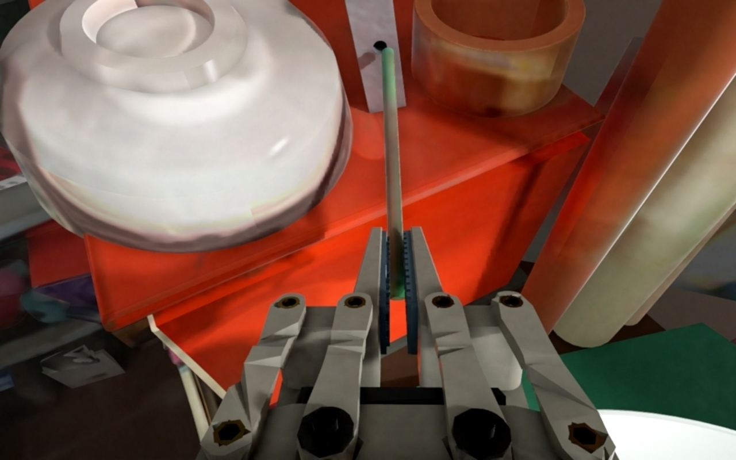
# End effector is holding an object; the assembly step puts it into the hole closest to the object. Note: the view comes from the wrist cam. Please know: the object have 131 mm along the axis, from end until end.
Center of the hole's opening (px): (379, 47)
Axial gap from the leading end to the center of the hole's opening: 6.6 mm
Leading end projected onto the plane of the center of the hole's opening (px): (386, 44)
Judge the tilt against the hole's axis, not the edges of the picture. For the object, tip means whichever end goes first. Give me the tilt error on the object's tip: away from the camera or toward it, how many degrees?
Toward the camera, 10.5°
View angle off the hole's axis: 33.9 degrees
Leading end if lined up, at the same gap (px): (381, 54)
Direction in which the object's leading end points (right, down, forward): [-0.02, -0.92, 0.38]
